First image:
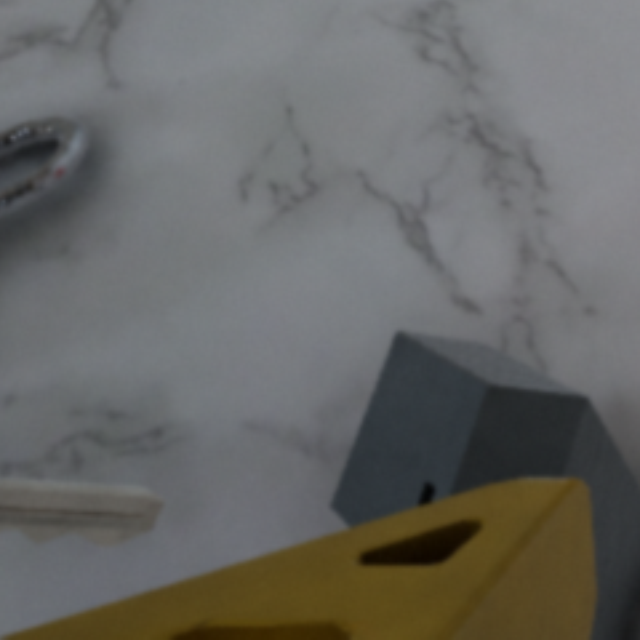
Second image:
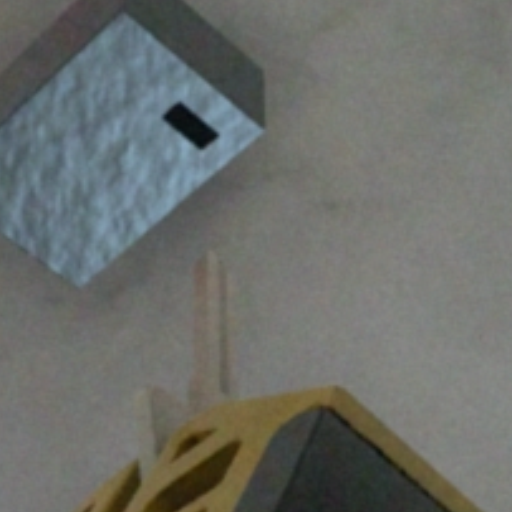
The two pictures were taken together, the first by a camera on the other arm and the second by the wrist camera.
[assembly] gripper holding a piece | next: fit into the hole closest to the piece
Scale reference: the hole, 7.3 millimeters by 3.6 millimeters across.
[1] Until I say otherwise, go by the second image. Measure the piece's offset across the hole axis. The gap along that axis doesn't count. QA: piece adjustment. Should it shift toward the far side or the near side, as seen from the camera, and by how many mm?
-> Far side, 2.6 mm

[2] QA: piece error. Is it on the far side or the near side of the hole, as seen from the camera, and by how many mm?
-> Near side, 2.6 mm

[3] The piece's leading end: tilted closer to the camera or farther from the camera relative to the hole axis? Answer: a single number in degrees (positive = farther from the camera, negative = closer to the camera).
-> +1

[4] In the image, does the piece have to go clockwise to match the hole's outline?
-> No.

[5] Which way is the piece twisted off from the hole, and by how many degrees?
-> Clockwise, 9°

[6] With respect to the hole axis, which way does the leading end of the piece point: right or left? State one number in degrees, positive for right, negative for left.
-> -1

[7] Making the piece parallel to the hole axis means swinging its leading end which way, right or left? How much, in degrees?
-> Right, 1°
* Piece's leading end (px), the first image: [157, 515]
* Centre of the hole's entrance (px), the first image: [420, 515]
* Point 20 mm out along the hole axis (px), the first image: [252, 506]
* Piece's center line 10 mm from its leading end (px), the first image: [50, 510]
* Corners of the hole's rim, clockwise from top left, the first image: [426, 480], [436, 488], [413, 551], [404, 542]
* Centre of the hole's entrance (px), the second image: [190, 126]
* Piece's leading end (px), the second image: [213, 259]
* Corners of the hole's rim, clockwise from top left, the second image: [159, 117], [179, 100], [221, 134], [201, 151]
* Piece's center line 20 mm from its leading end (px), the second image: [215, 375]
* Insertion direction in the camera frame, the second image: [-0.04, -0.69, 0.73]
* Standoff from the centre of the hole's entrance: 30.5 mm
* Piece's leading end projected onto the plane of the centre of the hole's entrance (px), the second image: [214, 109]
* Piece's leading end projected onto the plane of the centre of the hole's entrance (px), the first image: [429, 528]

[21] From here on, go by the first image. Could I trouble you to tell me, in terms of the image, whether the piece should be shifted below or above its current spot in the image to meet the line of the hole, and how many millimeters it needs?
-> Above, 1.3 mm
